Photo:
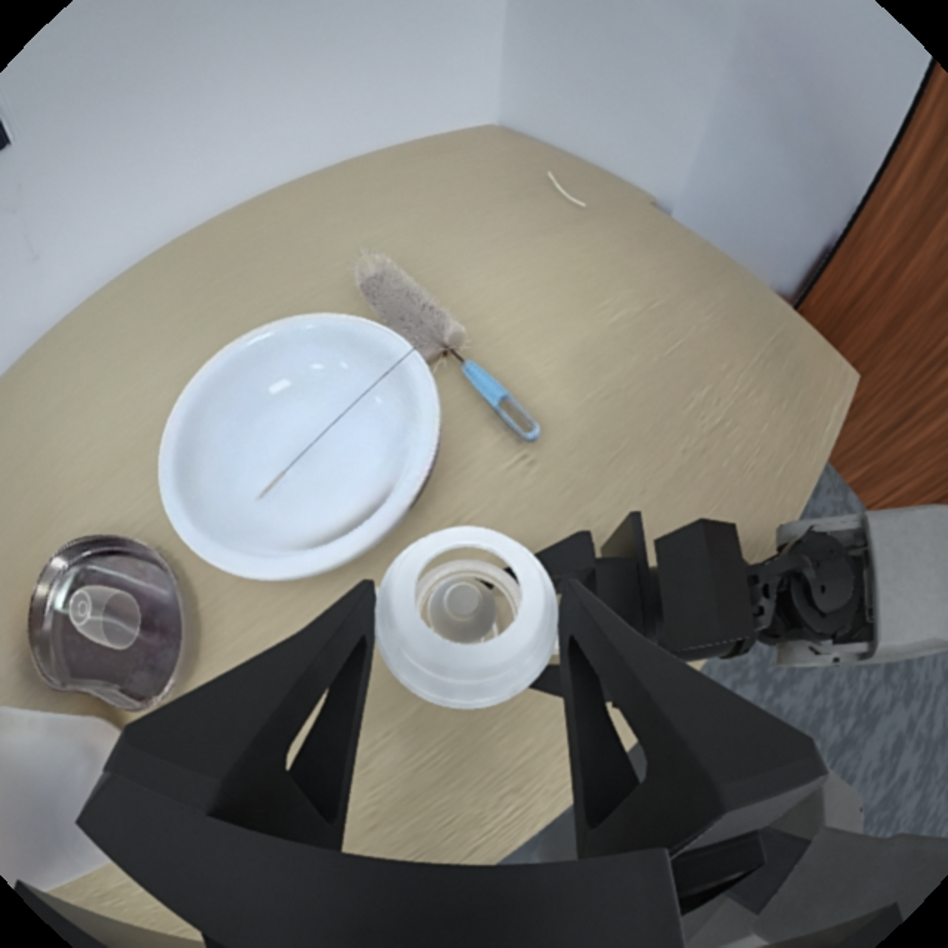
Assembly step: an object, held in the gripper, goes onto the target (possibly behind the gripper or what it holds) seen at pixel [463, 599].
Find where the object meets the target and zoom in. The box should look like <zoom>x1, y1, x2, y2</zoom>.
<zoom>360, 480, 620, 740</zoom>
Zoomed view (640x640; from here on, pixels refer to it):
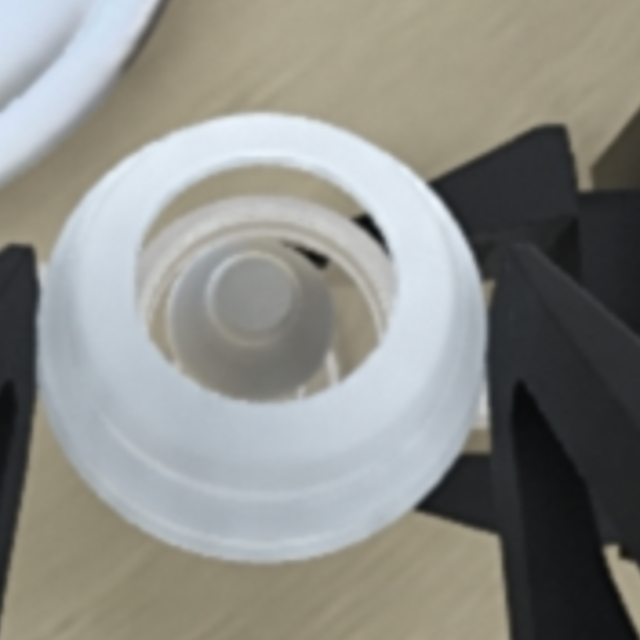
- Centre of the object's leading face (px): (261, 340)
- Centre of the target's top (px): (254, 292)
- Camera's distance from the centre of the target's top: 13.4 cm
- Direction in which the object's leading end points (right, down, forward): [-0.04, 0.57, 0.82]
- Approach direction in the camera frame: [-0.04, 0.44, 0.90]

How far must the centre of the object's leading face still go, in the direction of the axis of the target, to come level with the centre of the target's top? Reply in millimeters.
Hard to tell when looking along the axis: probably 7 to 21 mm. A side view would settle it.
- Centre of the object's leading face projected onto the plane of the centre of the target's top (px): (259, 350)
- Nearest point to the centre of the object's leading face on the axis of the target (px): (256, 278)

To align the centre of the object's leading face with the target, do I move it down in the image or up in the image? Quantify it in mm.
Up, 7.4 mm

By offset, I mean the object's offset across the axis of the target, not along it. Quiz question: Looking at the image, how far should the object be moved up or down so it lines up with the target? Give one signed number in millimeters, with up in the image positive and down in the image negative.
+7.4 mm

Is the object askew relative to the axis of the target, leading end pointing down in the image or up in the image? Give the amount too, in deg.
Down, 8°

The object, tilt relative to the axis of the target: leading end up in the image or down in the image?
Down
